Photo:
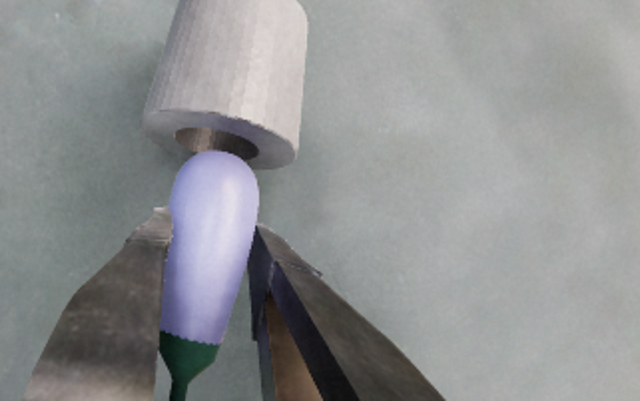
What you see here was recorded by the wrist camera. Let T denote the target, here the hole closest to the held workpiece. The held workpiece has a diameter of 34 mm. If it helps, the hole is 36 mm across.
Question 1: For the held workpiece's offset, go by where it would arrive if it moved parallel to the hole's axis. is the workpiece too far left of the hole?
no
